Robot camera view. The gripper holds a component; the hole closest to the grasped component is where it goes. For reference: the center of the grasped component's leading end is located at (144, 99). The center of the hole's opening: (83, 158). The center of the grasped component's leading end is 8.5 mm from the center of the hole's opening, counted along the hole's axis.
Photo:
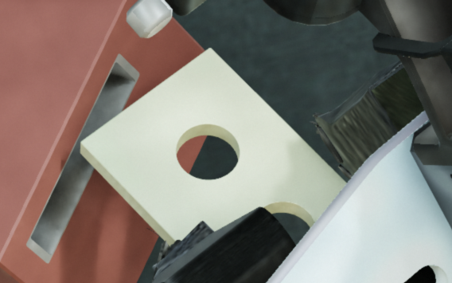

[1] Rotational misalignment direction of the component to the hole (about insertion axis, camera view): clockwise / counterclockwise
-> clockwise
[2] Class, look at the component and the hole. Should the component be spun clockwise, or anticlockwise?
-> anticlockwise
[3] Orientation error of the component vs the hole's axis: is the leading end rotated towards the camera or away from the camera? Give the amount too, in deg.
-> Towards, 7°
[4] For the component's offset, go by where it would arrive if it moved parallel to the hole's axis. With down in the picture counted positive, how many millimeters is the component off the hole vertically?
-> -13 mm
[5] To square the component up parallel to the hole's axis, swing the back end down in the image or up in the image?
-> Up
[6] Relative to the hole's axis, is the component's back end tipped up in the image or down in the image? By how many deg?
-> Down, 25°
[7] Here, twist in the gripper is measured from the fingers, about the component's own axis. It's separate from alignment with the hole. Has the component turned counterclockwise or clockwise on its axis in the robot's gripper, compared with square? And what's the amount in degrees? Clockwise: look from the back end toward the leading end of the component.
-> Clockwise, 3°
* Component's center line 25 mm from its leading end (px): (238, 195)
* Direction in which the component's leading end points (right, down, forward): [-0.64, -0.69, 0.35]
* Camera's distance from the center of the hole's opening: 71.2 cm
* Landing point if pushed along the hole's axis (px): (105, 86)
